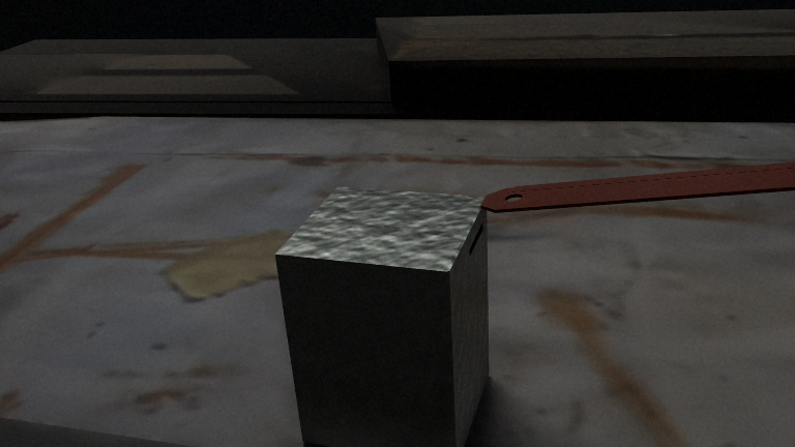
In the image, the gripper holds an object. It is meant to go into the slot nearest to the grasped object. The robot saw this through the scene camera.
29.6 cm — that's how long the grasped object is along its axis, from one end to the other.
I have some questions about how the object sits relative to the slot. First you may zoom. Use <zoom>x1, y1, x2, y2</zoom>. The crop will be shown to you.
<zoom>420, 50, 730, 360</zoom>
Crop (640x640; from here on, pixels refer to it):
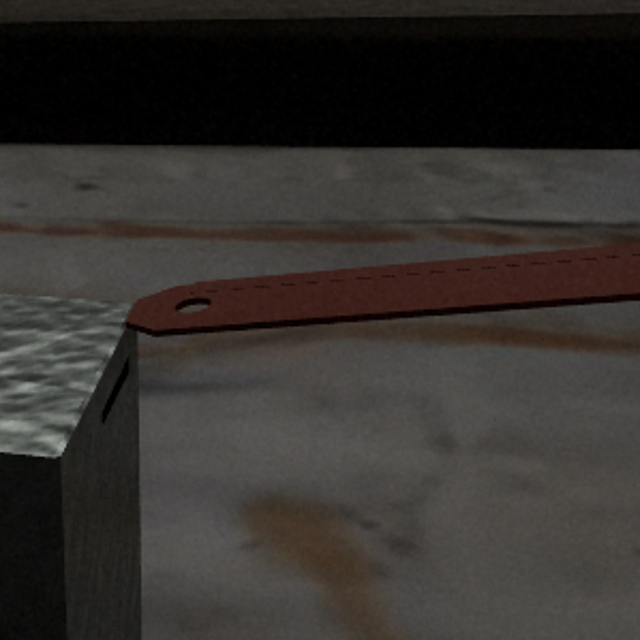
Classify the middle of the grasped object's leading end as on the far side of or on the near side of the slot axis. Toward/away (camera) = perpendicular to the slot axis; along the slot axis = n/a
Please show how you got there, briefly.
Leading end at (132, 313), slot at (115, 391)
Gap along the axis ≈ 0.5 mm
Pushed straight in, it lands at (127, 313)
Its miss has a component of 5.1 px to the far side
Scale that way ≈ 1.82 px/mm
Offset = 5.1 / 1.82 = 2.8 mm
Final answer: Far side
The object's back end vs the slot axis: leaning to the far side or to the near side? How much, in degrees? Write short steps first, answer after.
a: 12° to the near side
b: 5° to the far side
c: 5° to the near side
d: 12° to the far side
If it were straight, the object would be seen about 79° from end-on
It's seen about 74° from end-on
Its back end leans 79 - 74 = 5° to the near side, so its leading end points to the far side
Final answer: c
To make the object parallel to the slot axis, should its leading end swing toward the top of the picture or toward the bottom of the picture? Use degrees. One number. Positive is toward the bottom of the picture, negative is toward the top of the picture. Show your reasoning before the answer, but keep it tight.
Leading end at (132, 313)
30 mm back along its center line: (409, 290)
If it were straight, that would be at (411, 333)
The difference has a component of 41.8 px toward the top of the picture
At about 9.53 px/mm, that's 41.8 / 9.53 = 4.4 mm
Its back end leans asin(4.4 / 30) = 8° that way, so its leading end points toward the bottom of the picture
Final answer: -8
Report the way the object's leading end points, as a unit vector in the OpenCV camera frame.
[-0.92, 0.07, 0.39]
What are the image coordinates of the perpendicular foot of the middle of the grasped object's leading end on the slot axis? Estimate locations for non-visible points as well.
(120, 391)
